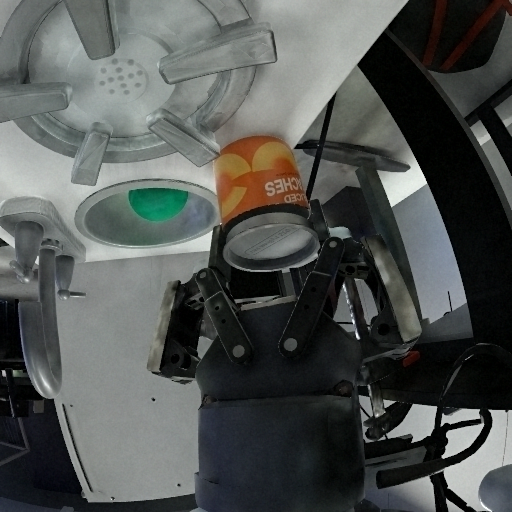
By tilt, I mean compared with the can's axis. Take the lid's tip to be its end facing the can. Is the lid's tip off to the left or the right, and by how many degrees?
The right, 3°

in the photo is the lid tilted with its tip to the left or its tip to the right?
right

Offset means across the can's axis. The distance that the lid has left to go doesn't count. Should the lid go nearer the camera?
No

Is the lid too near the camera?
Yes

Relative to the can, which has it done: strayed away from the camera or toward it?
toward

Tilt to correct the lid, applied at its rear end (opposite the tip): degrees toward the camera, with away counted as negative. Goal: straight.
-13°

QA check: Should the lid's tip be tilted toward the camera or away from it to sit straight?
The tip should be tilted 13° toward the camera.

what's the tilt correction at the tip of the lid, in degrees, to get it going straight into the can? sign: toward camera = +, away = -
+13°
